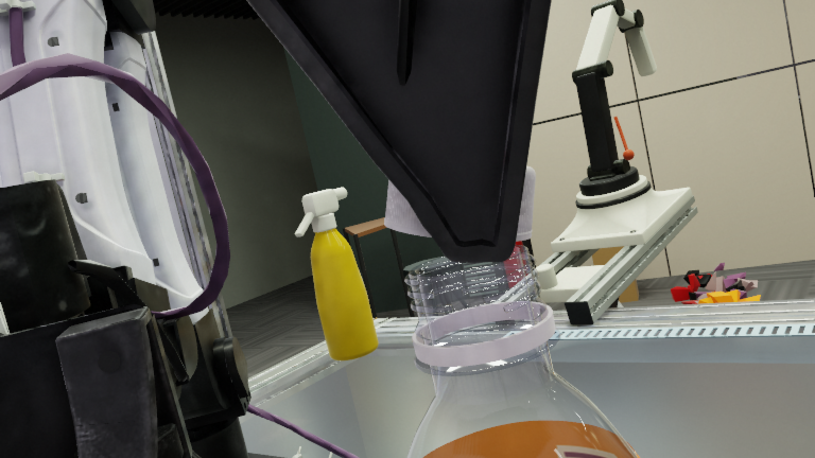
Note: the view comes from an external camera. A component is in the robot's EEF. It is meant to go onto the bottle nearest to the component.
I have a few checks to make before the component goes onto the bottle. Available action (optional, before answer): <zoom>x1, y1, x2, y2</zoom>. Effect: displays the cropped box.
<zoom>340, 100, 560, 320</zoom>
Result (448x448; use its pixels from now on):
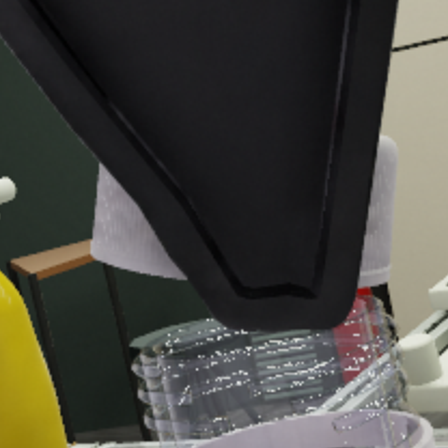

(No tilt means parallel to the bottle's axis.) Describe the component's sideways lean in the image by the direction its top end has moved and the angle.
Right, 17°

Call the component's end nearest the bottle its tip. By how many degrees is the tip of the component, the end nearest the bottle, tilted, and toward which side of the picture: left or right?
17° to the left

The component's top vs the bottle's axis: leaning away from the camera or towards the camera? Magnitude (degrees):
Towards, 1°

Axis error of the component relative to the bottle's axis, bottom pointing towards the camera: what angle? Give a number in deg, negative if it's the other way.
-1
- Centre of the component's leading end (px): [239, 264]
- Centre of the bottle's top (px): [254, 326]
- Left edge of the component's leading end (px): [90, 252]
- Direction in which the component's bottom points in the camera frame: [-0.07, 0.99, 0.14]
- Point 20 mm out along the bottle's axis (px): [212, 133]
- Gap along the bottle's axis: 7 mm
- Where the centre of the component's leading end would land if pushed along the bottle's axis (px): [252, 326]
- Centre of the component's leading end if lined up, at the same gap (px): [241, 263]
